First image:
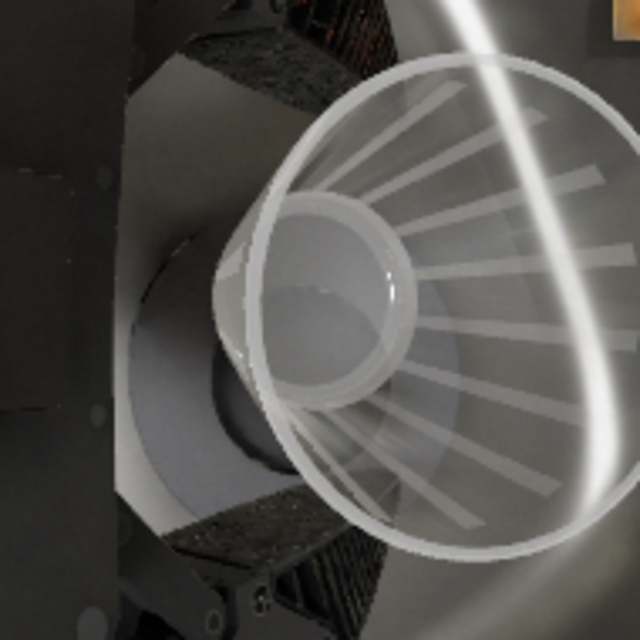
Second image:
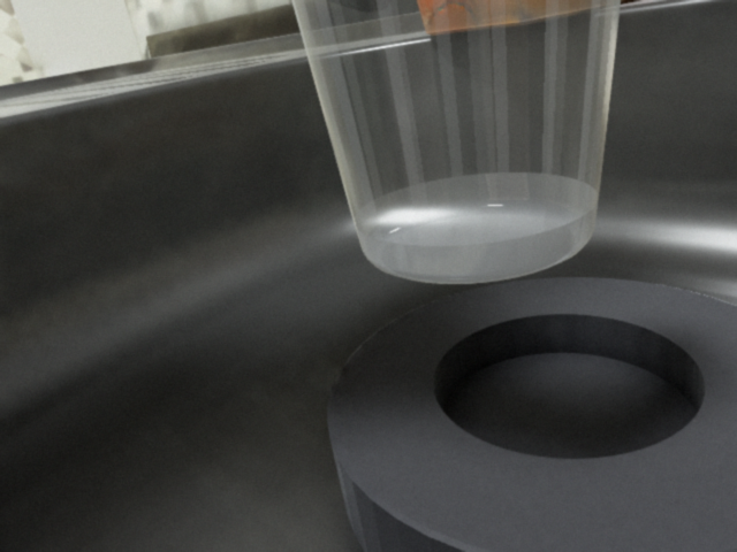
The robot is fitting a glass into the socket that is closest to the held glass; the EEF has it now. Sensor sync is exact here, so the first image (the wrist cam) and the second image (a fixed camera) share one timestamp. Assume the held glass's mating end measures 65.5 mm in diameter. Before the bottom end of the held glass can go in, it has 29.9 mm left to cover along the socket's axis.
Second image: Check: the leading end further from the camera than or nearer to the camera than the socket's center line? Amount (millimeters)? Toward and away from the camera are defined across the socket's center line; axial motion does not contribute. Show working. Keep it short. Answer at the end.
The second image: leading end at (475, 243), socket at (560, 373)
The first image: leading end at (309, 299), socket at (303, 381)
Let g be the gap along the axis, d the offset away from the second image's camera, and s the offset to the right in the second image
s ≈ -19.7 mm
In the second image it looks 35.9 mm out along the axis: 0.84 g + 0.54 d + 0.04 s = 35.9
In the first image it looks -24.0 mm across the axis (down is positive): -0.99 d + 0.15 s = -24.0
Solving: g = 30.0 mm, d = 21.3 mm
So: 21.3 mm further
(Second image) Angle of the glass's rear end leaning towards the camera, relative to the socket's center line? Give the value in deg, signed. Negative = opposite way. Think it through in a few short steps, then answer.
If it were straight, the glass would be seen about 69° from end-on
It's seen about 70° from end-on
Its rear end leans 70 - 69 = 1° further from the camera, so its leading end points nearer to the camera
So: -1
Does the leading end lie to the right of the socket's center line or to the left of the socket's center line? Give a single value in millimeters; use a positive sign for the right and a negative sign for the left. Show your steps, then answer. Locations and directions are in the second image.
Leading end at (475, 243), socket at (560, 373)
Gap along the axis ≈ 29.9 mm
Pushed straight in, it lands at (484, 336)
Its miss has a component of 72.2 px to the left
Scale that way ≈ 3.68 px/mm
Offset = 72.2 / 3.68 = 19.6 mm
So: -19.6
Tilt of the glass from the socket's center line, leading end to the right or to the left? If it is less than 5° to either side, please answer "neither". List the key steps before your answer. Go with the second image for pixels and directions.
Leading end at (475, 243)
50 mm back along its center line: (458, 56)
If it were straight, that would be at (456, 57)
The difference has a component of 2.4 px to the right
At about 4.07 px/mm, that's 2.4 / 4.07 = 0.6 mm
Its rear end leans asin(0.6 / 50) = 1° that way, so its leading end points to the left
So: neither
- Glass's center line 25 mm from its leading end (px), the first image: (331, 301)
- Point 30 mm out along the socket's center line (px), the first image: (325, 391)
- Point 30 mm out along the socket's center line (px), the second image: (554, 267)
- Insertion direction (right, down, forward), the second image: [0.16, 0.91, 0.38]
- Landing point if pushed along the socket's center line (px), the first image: (288, 298)
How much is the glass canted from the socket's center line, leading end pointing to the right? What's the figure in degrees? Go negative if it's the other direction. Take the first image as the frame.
-1
